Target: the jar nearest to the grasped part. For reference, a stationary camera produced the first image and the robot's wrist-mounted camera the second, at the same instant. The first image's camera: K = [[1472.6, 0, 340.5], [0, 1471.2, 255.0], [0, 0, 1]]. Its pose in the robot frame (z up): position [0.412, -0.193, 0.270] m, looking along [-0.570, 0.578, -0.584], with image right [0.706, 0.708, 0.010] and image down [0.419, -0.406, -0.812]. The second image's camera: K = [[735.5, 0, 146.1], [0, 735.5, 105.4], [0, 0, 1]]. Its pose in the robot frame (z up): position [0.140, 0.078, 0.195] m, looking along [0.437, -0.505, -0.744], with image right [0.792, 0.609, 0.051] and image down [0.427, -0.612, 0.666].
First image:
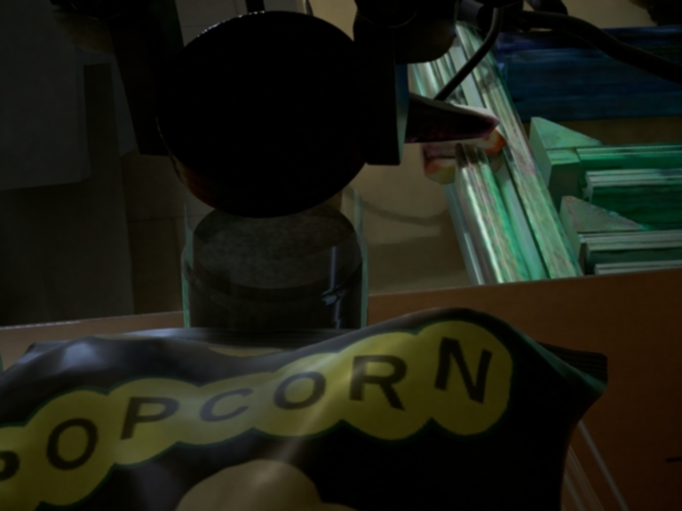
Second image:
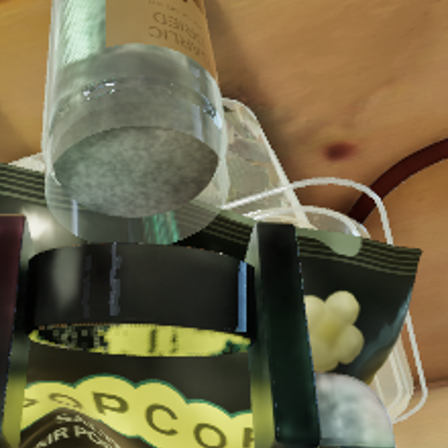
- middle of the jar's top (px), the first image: (274, 239)
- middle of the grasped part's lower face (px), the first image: (272, 130)
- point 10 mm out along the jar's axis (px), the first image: (273, 201)
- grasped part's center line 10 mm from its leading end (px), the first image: (264, 101)
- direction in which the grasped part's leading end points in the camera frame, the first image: [0.13, 0.53, 0.84]
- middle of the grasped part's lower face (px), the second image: (142, 271)
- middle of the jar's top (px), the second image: (135, 163)
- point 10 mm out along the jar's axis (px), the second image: (137, 198)
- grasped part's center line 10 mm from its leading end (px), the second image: (140, 325)
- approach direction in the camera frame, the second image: [-0.05, -0.67, 0.74]
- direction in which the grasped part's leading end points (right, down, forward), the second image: [0.05, -0.90, 0.42]
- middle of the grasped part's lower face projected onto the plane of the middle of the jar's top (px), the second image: (136, 165)
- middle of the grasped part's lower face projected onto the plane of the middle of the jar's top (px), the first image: (275, 240)

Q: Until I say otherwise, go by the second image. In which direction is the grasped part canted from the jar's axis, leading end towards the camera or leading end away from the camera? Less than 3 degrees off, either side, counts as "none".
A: towards

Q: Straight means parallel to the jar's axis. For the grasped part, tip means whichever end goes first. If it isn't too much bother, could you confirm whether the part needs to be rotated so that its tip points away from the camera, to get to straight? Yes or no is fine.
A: Yes

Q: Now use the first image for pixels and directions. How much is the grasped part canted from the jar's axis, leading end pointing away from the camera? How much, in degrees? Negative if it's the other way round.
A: +22.0

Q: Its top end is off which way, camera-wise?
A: Toward the camera.

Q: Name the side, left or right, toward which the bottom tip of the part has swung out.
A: right
